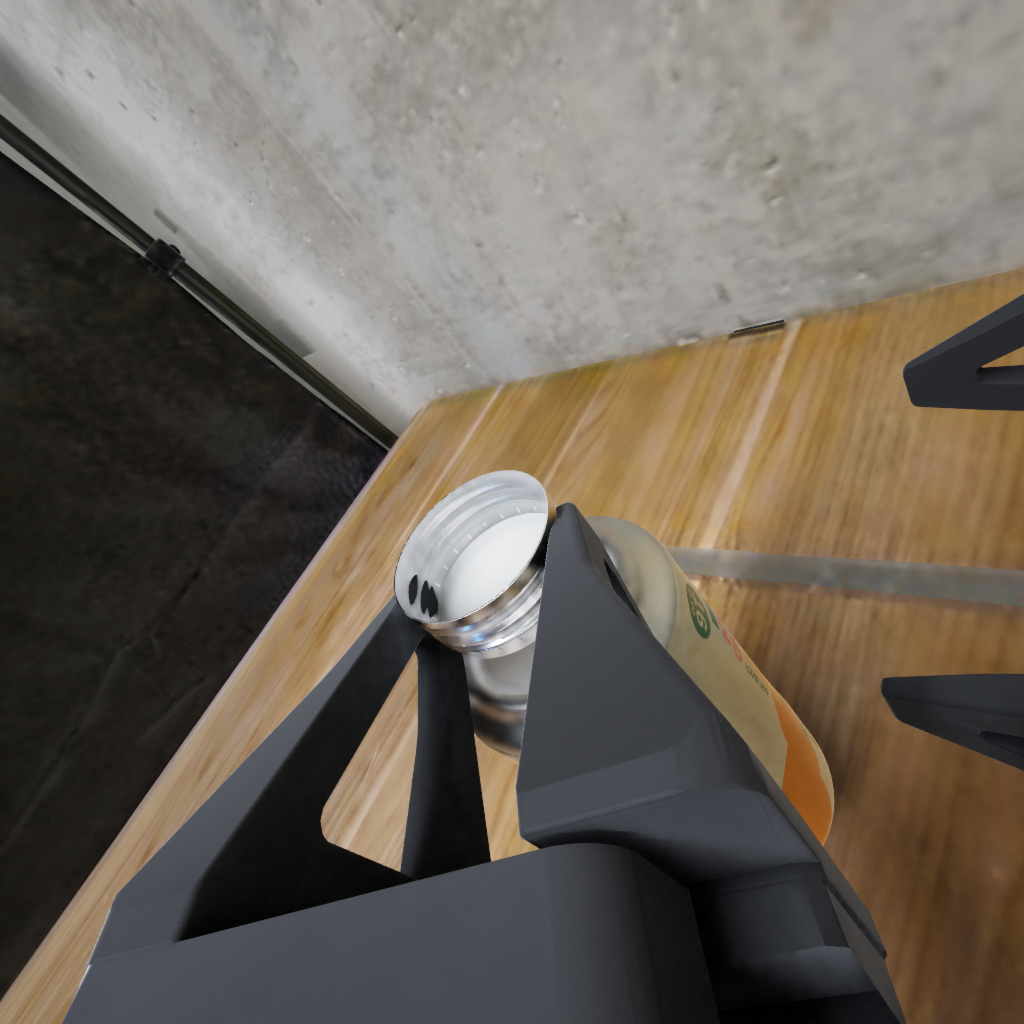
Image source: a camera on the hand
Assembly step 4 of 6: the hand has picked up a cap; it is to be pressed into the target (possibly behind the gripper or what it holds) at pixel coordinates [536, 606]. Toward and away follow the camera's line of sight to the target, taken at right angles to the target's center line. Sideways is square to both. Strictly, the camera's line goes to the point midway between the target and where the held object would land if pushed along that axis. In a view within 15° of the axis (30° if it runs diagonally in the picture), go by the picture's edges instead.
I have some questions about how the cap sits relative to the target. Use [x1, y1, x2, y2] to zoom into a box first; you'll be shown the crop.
[400, 510, 720, 830]
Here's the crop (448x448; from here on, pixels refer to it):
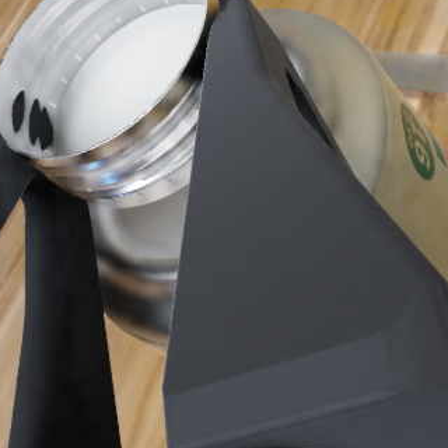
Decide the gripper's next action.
Tilt the cap's back end 3° down in the image and 4° farther from the camera, pivoting on its leading end. Shift the cap 4.0 mm farther from the camera. Then slide it straight in.
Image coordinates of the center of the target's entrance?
(190, 134)
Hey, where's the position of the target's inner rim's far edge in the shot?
(133, 84)
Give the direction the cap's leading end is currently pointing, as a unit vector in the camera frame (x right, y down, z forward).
[0.53, 0.61, 0.60]
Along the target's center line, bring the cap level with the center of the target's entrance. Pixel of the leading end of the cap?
(201, 145)
